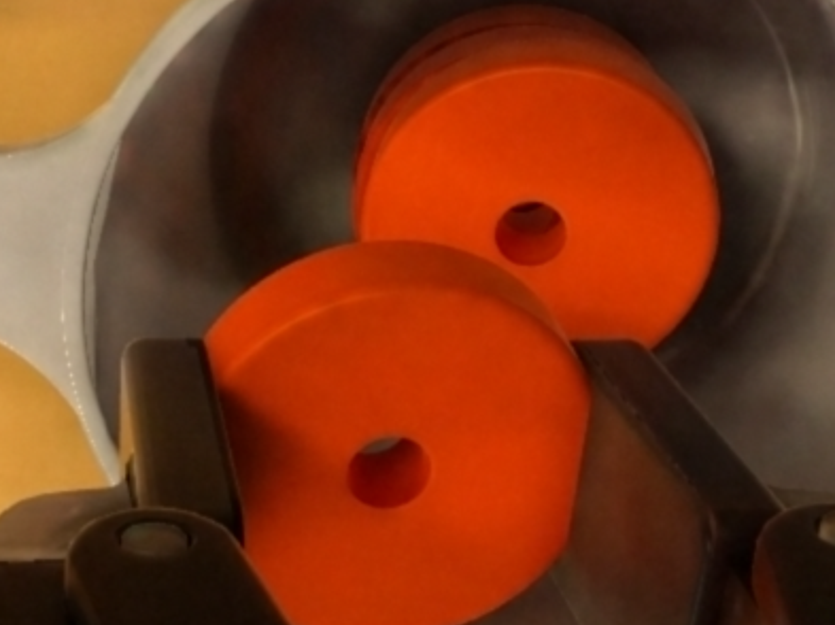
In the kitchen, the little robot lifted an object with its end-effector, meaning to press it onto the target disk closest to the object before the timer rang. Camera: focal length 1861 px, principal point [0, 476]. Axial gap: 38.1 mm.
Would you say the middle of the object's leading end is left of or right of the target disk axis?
left
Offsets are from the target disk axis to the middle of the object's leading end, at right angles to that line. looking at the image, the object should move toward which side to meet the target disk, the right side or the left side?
the right side
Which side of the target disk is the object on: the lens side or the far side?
the far side
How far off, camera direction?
5.4 mm too far from the camera.
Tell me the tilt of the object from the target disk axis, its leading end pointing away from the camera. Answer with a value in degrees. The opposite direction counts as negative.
-2
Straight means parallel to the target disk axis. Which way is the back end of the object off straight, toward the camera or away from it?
Away from the camera, by 2°.
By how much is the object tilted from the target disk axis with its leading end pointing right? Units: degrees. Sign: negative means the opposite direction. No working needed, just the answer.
-15
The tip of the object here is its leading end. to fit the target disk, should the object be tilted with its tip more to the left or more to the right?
right
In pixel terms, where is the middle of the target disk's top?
[535, 233]
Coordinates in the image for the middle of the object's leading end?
[373, 419]
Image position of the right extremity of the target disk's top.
[718, 252]
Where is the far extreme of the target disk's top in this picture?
[510, 389]
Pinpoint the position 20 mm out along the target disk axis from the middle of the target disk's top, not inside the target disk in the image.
[530, 306]
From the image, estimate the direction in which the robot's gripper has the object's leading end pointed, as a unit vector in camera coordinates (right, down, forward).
[0.00, -0.52, 0.85]
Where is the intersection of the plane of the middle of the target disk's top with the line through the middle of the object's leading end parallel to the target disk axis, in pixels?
[406, 267]
